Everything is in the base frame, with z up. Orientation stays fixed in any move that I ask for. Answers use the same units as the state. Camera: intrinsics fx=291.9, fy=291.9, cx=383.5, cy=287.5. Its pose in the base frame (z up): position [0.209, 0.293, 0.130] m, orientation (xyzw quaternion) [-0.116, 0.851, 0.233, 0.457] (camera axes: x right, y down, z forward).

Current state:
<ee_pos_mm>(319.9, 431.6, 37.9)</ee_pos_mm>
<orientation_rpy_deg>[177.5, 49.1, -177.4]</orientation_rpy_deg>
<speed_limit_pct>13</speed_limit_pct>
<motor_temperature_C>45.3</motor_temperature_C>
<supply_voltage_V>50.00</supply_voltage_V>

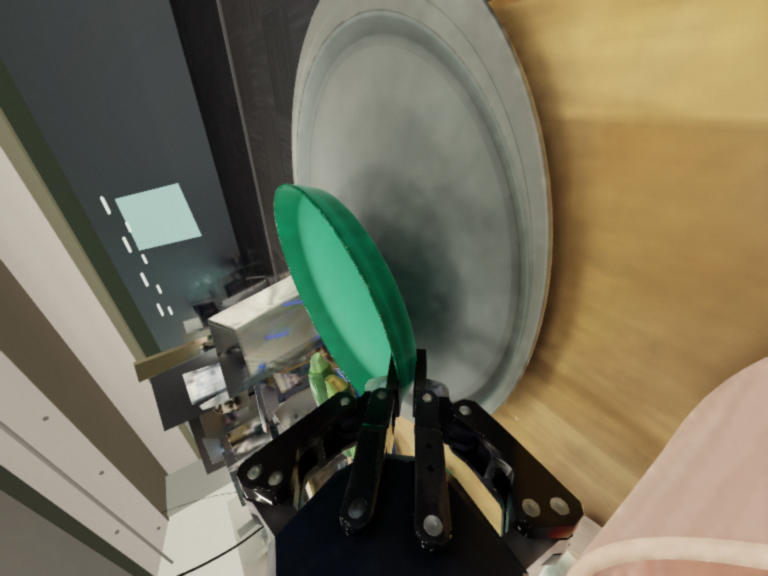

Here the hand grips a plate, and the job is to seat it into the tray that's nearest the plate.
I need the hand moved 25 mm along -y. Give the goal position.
(319.9, 406.6, 37.9)
